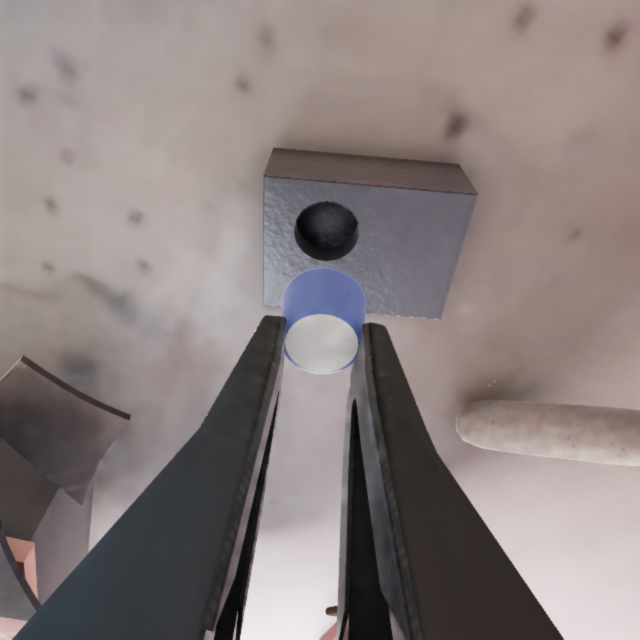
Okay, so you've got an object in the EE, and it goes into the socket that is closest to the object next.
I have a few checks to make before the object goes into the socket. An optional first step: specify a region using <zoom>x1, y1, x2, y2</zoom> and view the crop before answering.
<zoom>210, 50, 480, 320</zoom>
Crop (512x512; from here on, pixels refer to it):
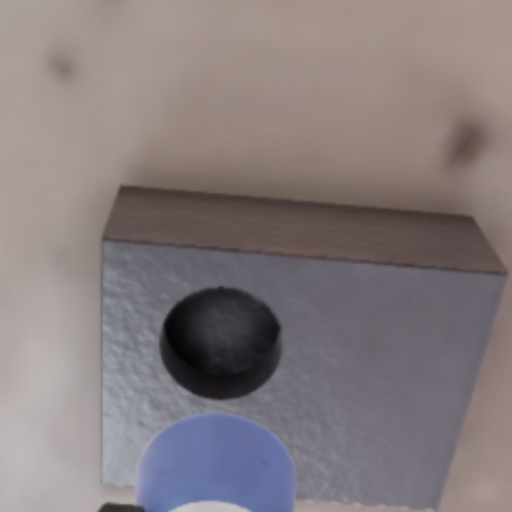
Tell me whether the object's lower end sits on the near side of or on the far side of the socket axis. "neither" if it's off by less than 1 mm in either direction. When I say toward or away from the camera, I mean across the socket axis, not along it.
Near side
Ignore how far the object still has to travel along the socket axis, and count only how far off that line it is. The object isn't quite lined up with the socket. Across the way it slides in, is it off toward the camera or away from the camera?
toward
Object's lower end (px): (216, 482)
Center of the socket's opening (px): (220, 346)
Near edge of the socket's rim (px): (223, 287)
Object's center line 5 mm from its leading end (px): (214, 504)
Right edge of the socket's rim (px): (282, 348)
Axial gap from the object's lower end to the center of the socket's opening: 47.6 mm
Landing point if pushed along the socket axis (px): (222, 318)
